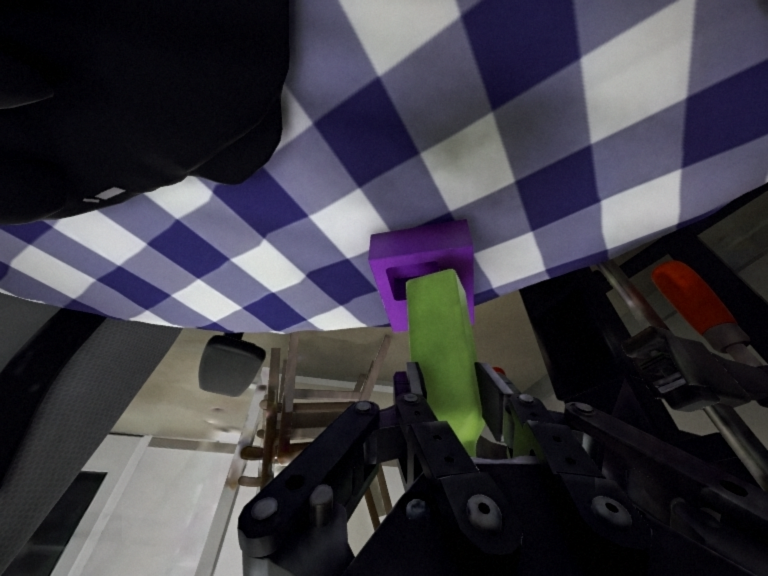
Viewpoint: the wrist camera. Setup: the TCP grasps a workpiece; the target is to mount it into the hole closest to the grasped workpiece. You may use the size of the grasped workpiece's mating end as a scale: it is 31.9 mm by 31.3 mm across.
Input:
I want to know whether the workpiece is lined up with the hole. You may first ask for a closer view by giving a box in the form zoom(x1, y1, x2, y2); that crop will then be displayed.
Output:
zoom(300, 210, 570, 480)
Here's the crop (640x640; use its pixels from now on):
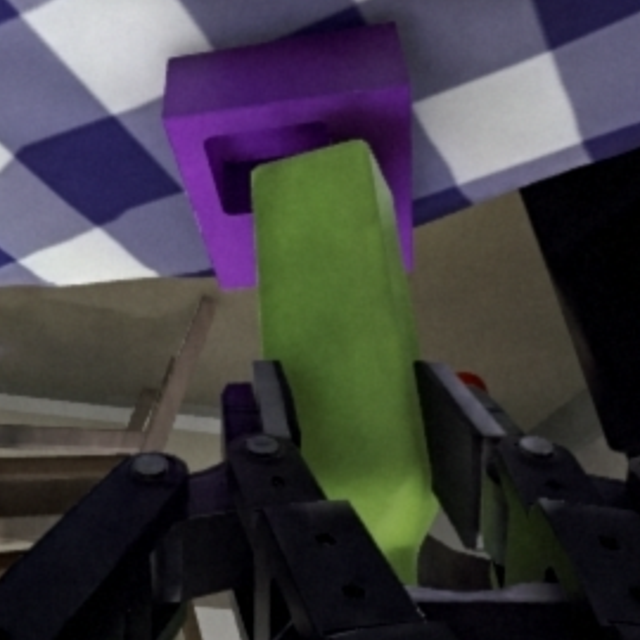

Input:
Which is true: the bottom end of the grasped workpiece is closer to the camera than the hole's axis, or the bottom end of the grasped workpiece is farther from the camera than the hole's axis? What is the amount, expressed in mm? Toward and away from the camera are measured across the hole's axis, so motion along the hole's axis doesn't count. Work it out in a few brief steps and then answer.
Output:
Leading end at (322, 177), hole at (272, 171)
Gap along the axis ≈ 6.7 mm
Pushed straight in, it lands at (319, 159)
Its miss has a component of 7.8 px closer to the camera
Scale that way ≈ 2.44 px/mm
Offset = 7.8 / 2.44 = 3.2 mm
=> 3.2 mm closer

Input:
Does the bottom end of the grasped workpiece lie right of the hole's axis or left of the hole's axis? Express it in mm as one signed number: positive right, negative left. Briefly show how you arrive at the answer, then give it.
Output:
Leading end at (322, 177), hole at (272, 171)
Gap along the axis ≈ 6.7 mm
Pushed straight in, it lands at (319, 159)
Its miss has a component of 48.5 px right
Scale that way ≈ 3.55 px/mm
Offset = 48.5 / 3.55 = 13.7 mm
=> 13.7

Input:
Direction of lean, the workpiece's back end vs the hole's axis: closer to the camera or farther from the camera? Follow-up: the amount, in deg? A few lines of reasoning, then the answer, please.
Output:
Leading end at (322, 177)
50 mm back along its center line: (344, 354)
If it were straight, that would be at (340, 336)
The difference has a component of 21.6 px farther from the camera
At about 2.18 px/mm, that's 21.6 / 2.18 = 9.9 mm
Its back end leans asin(9.9 / 50) = 11° that way, so its leading end points closer to the camera
=> 11 deg farther

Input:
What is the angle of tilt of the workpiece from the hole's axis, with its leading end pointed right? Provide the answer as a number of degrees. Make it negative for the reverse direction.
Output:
-1

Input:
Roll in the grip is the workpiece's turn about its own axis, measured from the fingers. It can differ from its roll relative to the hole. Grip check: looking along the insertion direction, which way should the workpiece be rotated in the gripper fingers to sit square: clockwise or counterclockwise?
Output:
Clockwise

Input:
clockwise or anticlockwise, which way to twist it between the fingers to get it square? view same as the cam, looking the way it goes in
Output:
clockwise

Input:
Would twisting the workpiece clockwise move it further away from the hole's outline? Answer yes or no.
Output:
No

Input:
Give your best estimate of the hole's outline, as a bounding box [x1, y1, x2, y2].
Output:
[200, 120, 337, 216]

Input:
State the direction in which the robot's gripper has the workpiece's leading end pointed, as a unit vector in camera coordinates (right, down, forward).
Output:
[-0.02, -0.85, 0.52]
